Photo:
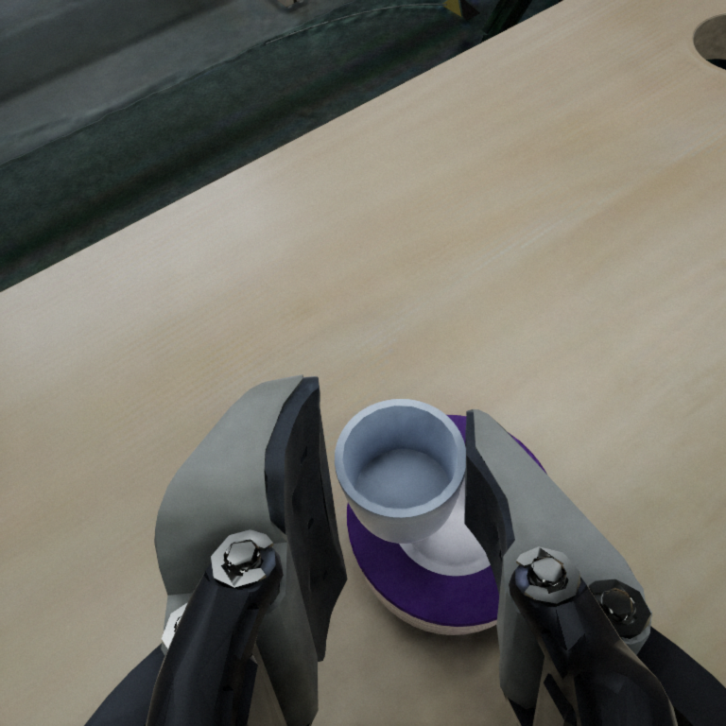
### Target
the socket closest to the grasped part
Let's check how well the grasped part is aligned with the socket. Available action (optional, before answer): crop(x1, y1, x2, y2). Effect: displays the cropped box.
crop(260, 350, 550, 640)
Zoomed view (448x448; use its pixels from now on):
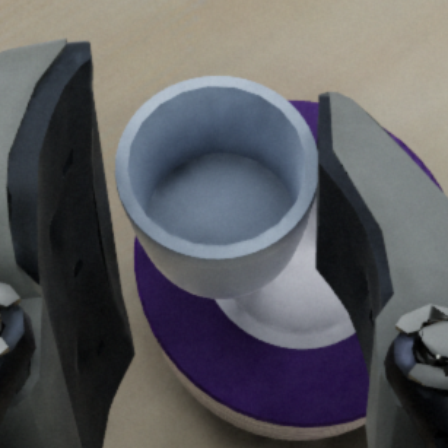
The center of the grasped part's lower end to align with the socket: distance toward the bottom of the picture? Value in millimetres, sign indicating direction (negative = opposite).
0
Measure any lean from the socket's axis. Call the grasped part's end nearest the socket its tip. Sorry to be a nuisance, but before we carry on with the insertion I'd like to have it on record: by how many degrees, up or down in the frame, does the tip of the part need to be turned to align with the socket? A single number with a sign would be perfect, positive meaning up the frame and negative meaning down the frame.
+7°
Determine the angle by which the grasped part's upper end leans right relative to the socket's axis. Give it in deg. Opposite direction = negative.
0
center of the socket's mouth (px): [296, 248]
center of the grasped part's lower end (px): [220, 226]
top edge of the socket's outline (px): [290, 171]
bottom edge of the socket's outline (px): [302, 332]
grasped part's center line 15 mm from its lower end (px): [217, 185]
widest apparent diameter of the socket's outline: 166 px
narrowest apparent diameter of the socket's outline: 156 px
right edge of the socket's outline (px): [377, 247]
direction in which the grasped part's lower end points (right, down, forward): [0.09, 0.59, 0.80]
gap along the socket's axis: 16 mm
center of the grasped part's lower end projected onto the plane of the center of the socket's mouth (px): [222, 251]
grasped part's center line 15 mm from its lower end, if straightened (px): [218, 197]
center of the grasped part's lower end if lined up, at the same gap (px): [300, 223]
